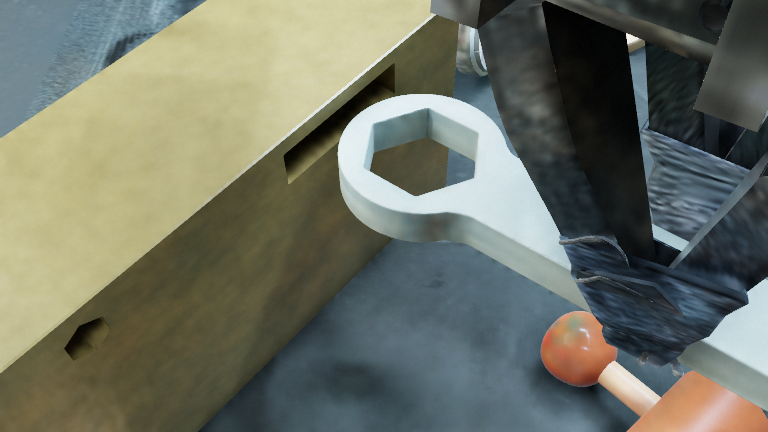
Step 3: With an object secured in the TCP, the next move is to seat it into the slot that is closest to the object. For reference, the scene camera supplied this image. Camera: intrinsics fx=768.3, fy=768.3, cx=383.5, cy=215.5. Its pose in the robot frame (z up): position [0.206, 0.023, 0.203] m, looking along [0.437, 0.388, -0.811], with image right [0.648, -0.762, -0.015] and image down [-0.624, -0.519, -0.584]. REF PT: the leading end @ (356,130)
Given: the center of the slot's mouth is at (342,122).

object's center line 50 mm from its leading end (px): (545,228)
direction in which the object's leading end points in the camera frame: [-0.80, -0.45, 0.40]
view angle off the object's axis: 62°
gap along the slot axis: 4.0 mm
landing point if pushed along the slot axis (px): (343,122)

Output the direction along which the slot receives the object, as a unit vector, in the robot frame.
[0.00, 1.00, 0.00]

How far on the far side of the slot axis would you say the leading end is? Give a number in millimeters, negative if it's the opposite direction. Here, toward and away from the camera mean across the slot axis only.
+0.5

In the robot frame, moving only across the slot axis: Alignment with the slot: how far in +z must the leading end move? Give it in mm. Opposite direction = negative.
+0.4

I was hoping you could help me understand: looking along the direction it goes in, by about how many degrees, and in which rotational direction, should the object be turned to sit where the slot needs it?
4° counterclockwise

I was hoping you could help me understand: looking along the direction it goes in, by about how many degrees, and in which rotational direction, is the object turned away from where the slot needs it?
4° clockwise

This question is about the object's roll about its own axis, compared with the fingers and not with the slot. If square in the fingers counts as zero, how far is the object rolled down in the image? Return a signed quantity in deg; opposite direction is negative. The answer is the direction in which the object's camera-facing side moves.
+7

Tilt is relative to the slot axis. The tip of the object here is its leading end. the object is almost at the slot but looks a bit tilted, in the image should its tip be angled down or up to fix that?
its tip should be angled up.

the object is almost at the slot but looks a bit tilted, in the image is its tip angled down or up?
its tip is angled down.

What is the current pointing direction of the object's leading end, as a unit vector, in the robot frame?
[-0.07, 1.00, -0.05]
